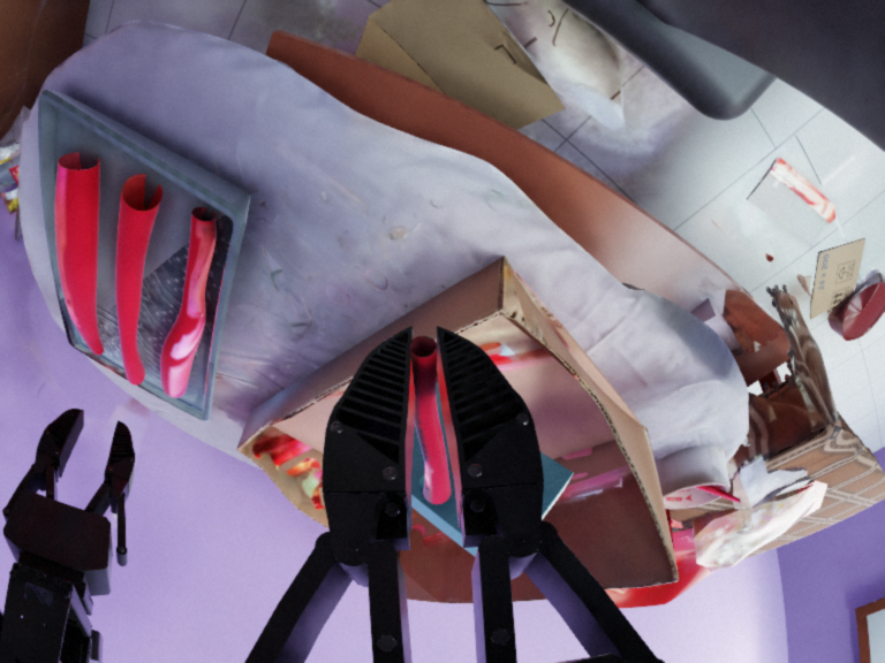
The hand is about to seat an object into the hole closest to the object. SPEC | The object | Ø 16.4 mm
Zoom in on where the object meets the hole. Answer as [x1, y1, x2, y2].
[410, 440, 530, 560]
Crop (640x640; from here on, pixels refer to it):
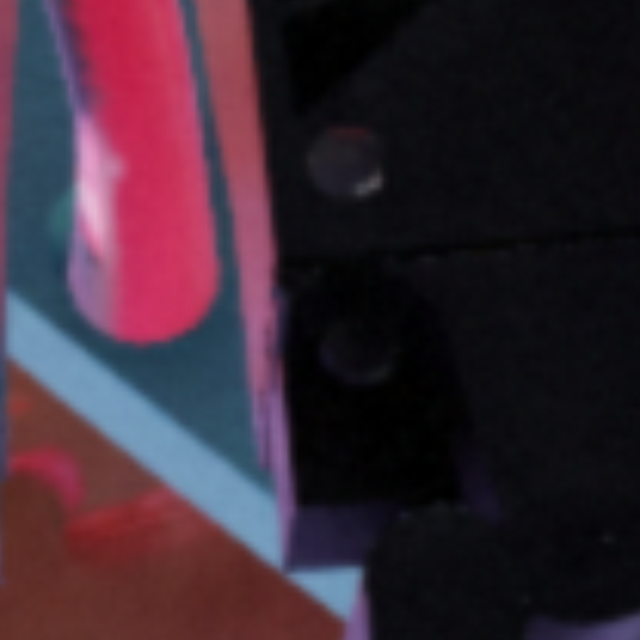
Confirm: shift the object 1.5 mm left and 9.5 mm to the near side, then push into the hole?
Not yet. That move goes the wrong way. Move the object 1.5 mm left and 9.5 mm to the far side. Then slide it straight in.
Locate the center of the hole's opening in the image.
[124, 236]
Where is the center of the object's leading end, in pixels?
[144, 275]
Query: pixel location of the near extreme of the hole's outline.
[135, 307]
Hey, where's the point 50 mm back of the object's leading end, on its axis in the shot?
[121, 87]
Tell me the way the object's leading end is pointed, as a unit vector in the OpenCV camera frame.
[0.03, 0.67, 0.74]
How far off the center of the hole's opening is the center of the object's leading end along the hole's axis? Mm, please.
10.7 mm
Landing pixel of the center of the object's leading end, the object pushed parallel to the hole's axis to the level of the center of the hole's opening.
[148, 308]
